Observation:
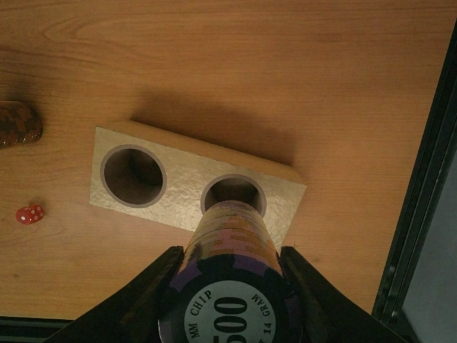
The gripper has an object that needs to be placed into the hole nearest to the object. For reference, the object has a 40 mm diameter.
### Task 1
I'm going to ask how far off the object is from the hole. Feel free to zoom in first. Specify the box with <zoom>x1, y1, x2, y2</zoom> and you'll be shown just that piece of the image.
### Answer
<zoom>120, 73, 390, 343</zoom>
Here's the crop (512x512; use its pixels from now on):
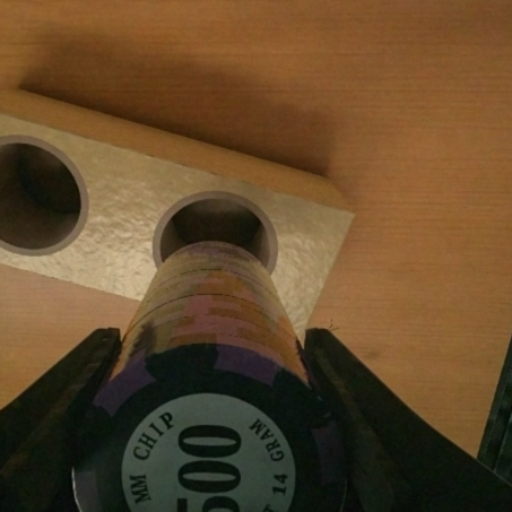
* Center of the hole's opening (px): [214, 250]
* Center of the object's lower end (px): [212, 304]
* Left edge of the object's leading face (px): [147, 301]
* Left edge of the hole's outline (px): [159, 247]
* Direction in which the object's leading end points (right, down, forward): [0.02, -0.08, 1.00]
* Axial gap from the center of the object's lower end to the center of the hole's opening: 38.2 mm
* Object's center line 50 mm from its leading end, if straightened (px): [204, 451]
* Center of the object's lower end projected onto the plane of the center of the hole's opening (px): [214, 249]
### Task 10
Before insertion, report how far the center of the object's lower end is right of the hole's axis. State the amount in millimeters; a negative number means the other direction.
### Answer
0.0
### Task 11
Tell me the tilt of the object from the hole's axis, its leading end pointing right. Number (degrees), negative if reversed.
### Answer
-1
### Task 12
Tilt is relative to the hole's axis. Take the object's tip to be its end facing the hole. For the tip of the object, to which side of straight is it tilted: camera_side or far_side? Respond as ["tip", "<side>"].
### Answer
["tip", "far_side"]
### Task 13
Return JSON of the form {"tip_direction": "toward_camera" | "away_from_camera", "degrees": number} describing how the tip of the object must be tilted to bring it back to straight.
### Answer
{"tip_direction": "toward_camera", "degrees": 13}
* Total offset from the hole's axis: 0.6 mm
